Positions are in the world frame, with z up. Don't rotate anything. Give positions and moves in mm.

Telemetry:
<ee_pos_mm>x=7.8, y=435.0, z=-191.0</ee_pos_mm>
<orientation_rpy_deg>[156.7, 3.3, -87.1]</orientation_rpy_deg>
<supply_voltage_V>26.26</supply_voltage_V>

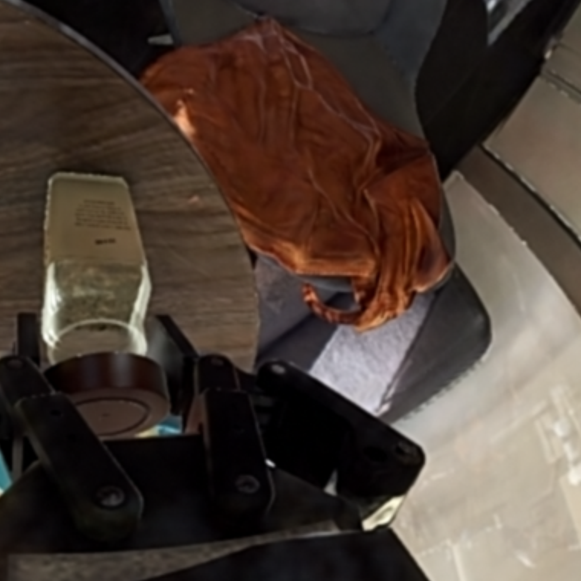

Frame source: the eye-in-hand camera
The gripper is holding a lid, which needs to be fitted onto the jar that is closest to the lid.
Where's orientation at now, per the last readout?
[156.7, 3.3, -87.1]
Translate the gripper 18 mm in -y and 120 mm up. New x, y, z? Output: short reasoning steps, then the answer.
Now at x=7.8, y=435.0, z=-191.0
Move by x=0.0, y=-18.0, z=120.0
x: 7.8 + 0.0 = 7.8
y: 435.0 - 18.0 = 417.0
z: -191.0 + 120.0 = -71.0
Answer: x=7.8, y=417.0, z=-71.0
